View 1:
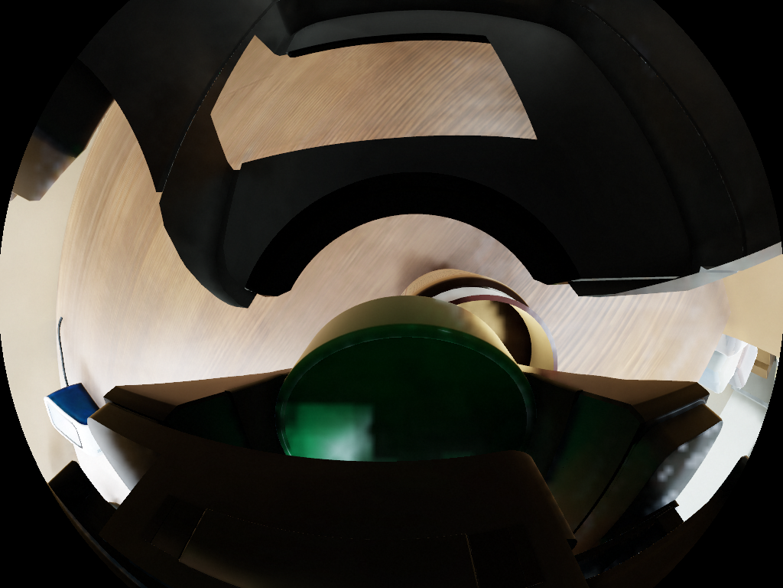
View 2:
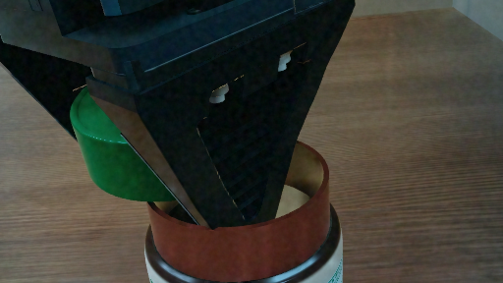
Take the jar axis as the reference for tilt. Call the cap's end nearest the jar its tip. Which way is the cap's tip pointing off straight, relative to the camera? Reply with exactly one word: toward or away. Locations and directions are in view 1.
toward
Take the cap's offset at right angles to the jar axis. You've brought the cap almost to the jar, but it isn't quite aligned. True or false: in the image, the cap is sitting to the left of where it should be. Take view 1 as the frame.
True
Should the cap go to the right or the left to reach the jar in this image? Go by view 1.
The right
